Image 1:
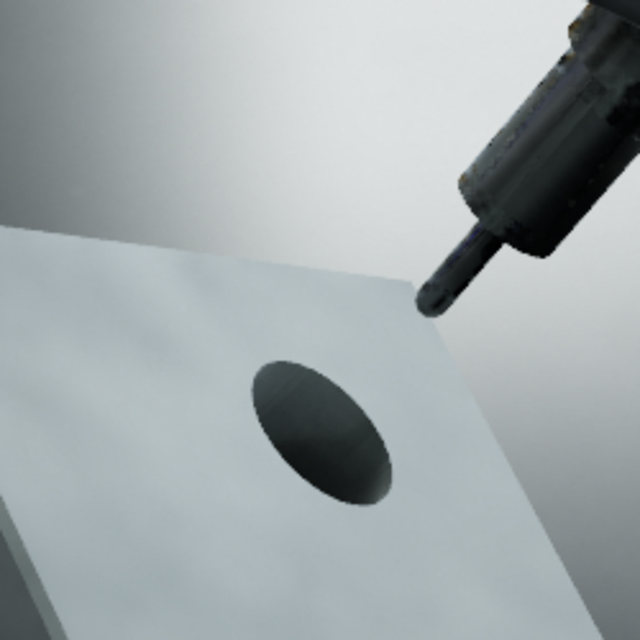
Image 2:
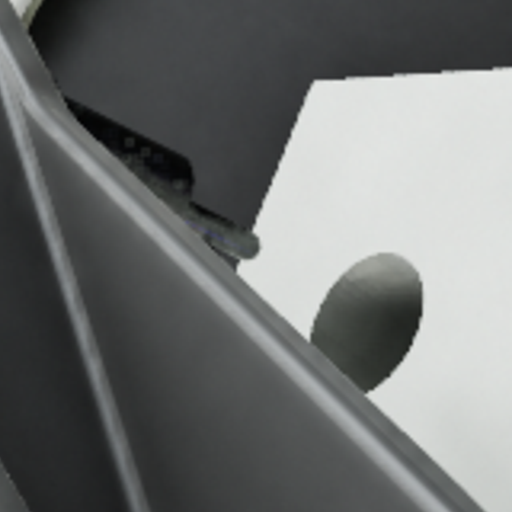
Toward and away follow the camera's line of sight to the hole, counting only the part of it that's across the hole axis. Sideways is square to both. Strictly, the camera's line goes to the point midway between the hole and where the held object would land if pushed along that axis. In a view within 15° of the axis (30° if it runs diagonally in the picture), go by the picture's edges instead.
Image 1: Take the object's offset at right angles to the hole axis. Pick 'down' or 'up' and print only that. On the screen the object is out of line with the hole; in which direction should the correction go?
down
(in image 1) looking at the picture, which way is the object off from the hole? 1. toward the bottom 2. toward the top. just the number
2
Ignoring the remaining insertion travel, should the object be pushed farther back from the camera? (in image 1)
Yes.
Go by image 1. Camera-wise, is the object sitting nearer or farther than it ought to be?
nearer
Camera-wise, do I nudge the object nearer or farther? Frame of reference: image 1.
farther
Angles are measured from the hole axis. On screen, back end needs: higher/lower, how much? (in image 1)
Lower, 5°
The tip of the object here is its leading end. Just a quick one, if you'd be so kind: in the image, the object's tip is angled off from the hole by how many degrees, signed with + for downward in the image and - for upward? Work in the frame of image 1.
+5°
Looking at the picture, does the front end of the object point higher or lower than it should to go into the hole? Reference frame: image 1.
lower
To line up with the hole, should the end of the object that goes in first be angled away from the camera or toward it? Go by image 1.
away
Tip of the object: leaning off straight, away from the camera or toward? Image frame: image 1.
Toward
